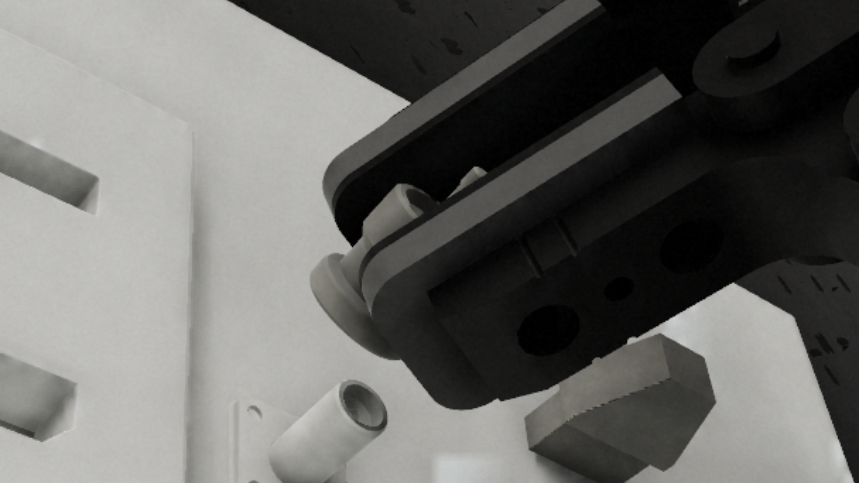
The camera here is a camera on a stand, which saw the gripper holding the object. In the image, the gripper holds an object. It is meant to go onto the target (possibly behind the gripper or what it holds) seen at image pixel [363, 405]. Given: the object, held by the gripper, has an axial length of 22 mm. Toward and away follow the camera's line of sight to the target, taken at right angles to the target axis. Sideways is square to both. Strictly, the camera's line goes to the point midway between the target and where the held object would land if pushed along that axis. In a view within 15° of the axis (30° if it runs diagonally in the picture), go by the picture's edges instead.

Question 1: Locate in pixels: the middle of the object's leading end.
(356, 316)
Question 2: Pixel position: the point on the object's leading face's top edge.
(310, 272)
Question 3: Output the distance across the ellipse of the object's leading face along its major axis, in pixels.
127
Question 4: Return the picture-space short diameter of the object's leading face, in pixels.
41
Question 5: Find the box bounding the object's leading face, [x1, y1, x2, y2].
[307, 271, 404, 363]
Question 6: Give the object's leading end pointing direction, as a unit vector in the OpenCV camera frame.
[-0.62, 0.68, 0.40]
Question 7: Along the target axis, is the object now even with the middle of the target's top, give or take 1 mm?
No
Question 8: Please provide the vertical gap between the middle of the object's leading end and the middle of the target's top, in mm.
13.2
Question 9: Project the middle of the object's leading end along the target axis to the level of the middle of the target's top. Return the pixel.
(291, 378)
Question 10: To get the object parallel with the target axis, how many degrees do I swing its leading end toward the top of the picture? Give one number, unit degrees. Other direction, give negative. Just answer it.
+3
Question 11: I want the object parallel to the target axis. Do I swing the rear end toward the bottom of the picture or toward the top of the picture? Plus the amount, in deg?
3° down
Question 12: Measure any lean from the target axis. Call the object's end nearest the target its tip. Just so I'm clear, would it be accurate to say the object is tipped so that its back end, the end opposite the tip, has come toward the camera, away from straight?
No
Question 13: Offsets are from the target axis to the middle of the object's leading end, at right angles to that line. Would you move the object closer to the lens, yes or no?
No
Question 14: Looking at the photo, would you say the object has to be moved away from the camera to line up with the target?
Yes
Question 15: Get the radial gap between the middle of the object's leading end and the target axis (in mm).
11.1
